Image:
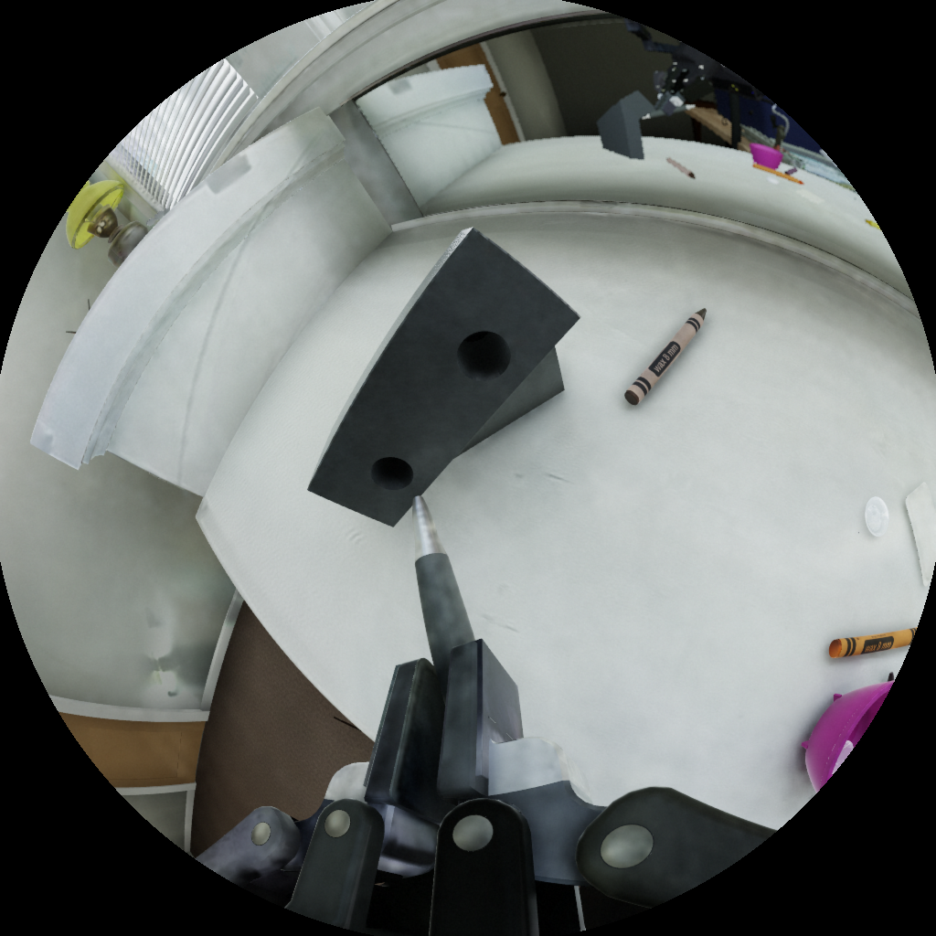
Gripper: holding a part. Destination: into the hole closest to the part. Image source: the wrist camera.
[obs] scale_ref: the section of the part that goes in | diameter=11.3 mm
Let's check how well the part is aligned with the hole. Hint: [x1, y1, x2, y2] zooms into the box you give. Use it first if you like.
[340, 450, 510, 620]
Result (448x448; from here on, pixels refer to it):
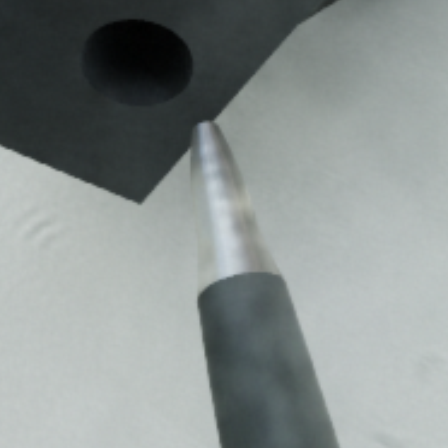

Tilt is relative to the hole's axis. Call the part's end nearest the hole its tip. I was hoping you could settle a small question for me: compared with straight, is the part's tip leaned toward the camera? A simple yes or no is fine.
Yes

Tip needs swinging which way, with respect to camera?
Away from the camera.

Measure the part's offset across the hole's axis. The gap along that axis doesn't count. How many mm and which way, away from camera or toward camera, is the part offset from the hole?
1.0 mm away from the camera.

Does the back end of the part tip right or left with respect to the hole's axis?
right

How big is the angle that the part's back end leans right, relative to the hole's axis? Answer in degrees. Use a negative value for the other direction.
+11

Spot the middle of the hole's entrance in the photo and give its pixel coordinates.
(136, 64)

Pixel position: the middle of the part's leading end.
(205, 128)

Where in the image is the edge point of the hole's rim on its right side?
(193, 69)

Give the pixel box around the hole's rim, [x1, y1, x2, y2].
[80, 19, 193, 105]

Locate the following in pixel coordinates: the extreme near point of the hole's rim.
(139, 19)

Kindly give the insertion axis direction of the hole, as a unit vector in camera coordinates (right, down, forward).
[-0.08, -0.64, 0.76]

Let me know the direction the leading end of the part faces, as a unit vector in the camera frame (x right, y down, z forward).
[-0.26, -0.72, 0.65]

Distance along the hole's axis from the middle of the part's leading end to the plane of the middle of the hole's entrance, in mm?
9.8 mm

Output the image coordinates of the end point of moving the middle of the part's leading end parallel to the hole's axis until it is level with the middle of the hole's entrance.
(207, 76)

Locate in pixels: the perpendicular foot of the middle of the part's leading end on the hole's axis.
(129, 116)

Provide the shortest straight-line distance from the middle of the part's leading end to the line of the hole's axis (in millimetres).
9.6
